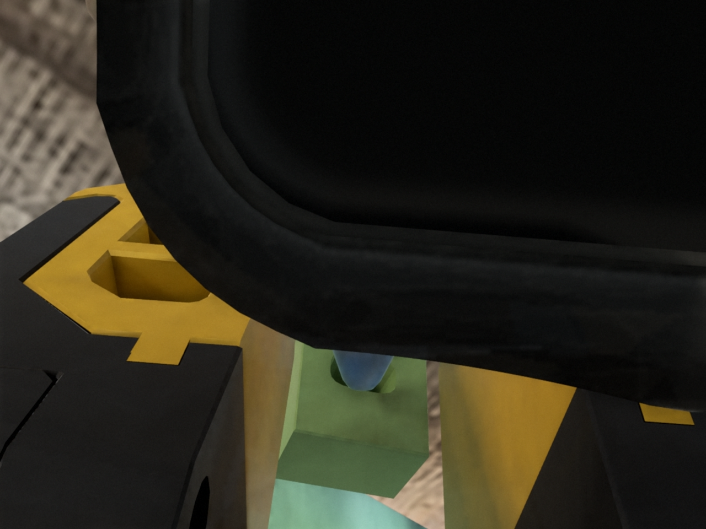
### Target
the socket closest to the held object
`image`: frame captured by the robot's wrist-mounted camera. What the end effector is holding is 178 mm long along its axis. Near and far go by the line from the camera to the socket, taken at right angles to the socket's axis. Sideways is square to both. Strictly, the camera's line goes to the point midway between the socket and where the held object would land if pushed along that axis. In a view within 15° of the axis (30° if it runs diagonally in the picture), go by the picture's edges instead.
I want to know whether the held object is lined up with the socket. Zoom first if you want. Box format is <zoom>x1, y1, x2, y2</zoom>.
<zoom>280, 330, 450, 500</zoom>
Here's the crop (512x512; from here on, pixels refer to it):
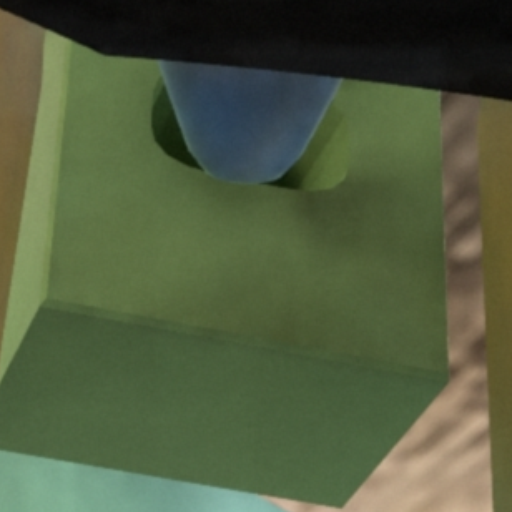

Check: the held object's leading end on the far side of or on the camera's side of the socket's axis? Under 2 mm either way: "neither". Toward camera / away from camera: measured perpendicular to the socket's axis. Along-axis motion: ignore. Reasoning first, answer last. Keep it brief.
Leading end at [242, 167], socket at [251, 128]
Gap along the axis ≈ 4.5 mm
Pushed straight in, it lands at [221, 202]
Its miss has a component of 79.2 px towards the camera
Scale that way ≈ 12.41 px/mm
Offset = 79.2 / 12.41 = 6.4 mm
So: camera's side

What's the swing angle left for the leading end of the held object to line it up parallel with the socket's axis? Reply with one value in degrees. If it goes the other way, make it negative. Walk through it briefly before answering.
Leading end at [242, 167]
10 mm back along its center line: [250, 71]
If it were straight, that would be at [293, 83]
The difference has a component of 42.9 px left
At about 16.68 px/mm, that's 42.9 / 16.68 = 2.6 mm
Its rear end leans asin(2.6 / 10) = 15° that way, so its leading end points right
So: 15
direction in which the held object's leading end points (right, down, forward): [-0.04, 0.70, 0.72]
